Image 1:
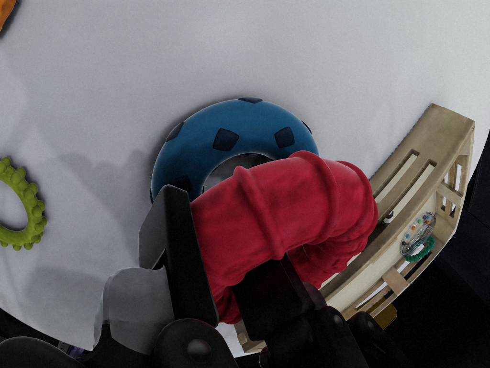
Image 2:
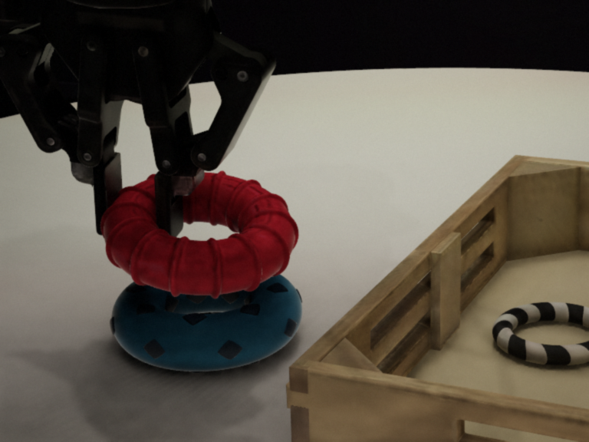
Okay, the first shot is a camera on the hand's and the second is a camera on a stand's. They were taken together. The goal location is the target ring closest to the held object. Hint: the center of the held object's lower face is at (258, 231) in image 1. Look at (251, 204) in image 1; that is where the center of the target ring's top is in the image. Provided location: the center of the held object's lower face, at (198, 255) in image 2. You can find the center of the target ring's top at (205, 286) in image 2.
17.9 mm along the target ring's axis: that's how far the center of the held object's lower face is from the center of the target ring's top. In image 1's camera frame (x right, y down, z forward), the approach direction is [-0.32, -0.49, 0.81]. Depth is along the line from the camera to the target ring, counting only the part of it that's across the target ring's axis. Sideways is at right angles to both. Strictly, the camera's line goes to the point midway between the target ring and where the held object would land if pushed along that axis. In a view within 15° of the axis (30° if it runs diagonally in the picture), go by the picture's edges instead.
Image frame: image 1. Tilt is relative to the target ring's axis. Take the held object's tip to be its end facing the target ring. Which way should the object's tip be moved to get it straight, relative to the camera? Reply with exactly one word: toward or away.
away
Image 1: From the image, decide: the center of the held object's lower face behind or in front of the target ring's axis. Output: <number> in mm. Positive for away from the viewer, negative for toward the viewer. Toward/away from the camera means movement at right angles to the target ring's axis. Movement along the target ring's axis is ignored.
0.5
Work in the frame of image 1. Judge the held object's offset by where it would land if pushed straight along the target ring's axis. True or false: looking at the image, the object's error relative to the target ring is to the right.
False
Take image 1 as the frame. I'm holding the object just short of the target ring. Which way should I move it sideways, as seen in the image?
Right.
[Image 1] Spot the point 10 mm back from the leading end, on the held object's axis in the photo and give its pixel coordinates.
(268, 250)
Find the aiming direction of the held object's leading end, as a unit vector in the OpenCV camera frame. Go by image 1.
[-0.35, -0.65, 0.67]
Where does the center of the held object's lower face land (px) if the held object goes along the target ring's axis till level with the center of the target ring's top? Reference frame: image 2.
(201, 288)
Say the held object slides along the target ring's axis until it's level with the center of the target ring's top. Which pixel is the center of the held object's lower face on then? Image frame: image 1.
(245, 208)
